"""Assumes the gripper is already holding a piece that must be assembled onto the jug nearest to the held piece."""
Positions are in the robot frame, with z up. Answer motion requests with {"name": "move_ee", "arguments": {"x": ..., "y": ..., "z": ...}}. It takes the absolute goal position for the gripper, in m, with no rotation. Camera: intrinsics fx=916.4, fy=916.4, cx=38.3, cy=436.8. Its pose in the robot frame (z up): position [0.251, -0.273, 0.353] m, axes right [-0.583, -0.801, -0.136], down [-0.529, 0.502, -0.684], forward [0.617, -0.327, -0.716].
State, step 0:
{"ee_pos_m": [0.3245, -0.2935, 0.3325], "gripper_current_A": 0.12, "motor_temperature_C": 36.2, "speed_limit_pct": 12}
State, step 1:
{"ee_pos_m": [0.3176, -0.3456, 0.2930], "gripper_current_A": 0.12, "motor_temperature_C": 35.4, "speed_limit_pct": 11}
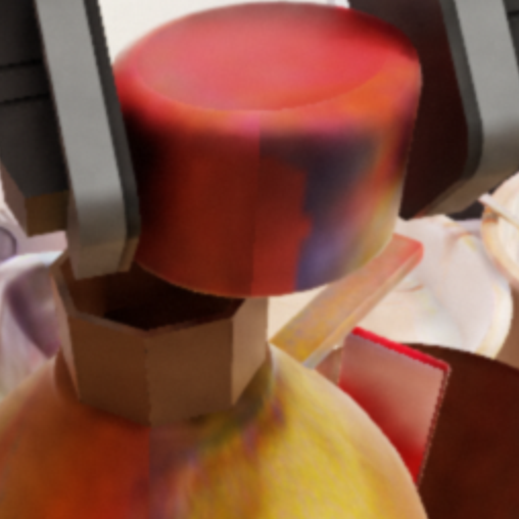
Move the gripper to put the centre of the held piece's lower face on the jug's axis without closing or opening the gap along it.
{"name": "move_ee", "arguments": {"x": 0.3256, "y": -0.3358, "z": 0.2930}}
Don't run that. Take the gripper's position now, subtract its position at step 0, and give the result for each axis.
[-0.0069, -0.0521, -0.0395]
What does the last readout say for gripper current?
0.12 A
